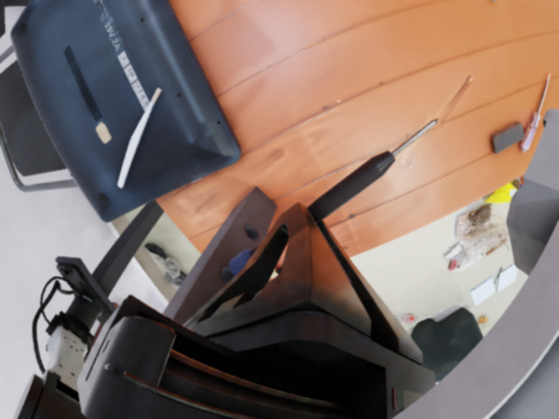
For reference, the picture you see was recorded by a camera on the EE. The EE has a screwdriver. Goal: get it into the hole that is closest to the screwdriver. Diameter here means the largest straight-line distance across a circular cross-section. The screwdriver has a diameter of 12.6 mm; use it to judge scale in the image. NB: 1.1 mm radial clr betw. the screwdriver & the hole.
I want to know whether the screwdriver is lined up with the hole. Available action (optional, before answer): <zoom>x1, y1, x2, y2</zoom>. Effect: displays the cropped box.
<zoom>190, 230, 290, 330</zoom>
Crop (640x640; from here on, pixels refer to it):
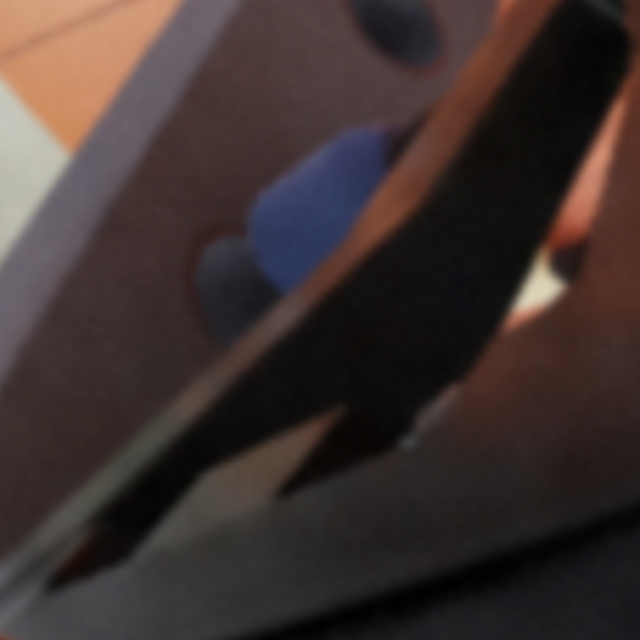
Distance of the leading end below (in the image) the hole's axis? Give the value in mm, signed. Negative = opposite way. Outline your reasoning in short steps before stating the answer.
Leading end at (295, 252), hole at (260, 303)
Gap along the axis ≈ 7.3 mm
Pushed straight in, it lands at (250, 287)
Its miss has a component of 18.6 px up in the image
Scale that way ≈ 10.41 px/mm
Offset = 18.6 / 10.41 = 1.8 mm
Answer: -1.8
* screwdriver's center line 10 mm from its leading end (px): (361, 207)
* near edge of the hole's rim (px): (218, 336)
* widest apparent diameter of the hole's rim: 154 px
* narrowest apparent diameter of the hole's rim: 103 px
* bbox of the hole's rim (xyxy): [196, 236, 322, 372]
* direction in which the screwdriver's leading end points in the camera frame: [-0.69, 0.55, 0.47]
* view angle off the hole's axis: 47 degrees
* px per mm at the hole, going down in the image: 10.4
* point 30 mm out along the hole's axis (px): (466, 146)
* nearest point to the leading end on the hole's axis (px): (306, 268)
